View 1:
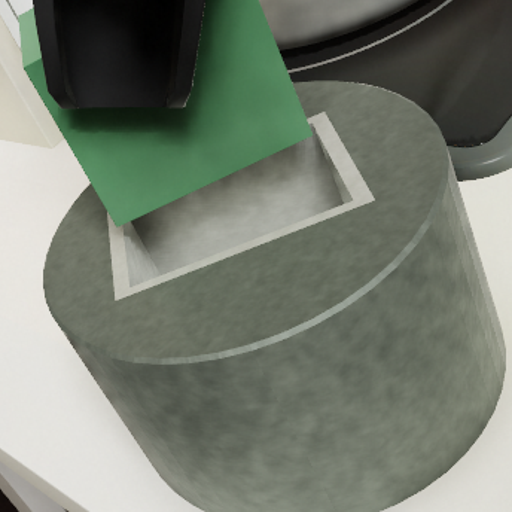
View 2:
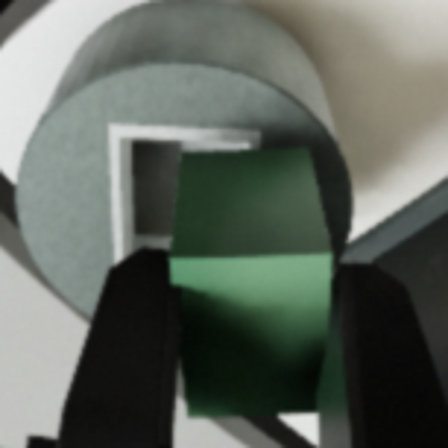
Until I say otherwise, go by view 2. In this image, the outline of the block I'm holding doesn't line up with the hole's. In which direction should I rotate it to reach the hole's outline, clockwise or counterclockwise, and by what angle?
Clockwise, 4°.
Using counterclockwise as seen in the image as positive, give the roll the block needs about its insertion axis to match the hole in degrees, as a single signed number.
-4
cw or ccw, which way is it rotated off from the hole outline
ccw
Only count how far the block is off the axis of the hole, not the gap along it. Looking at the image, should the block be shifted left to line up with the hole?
Yes
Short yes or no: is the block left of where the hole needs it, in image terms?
No
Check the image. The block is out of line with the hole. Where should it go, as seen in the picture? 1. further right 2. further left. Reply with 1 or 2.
2
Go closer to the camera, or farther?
Farther.
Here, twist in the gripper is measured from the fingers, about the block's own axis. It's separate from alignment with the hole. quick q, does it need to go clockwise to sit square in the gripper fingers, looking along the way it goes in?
yes
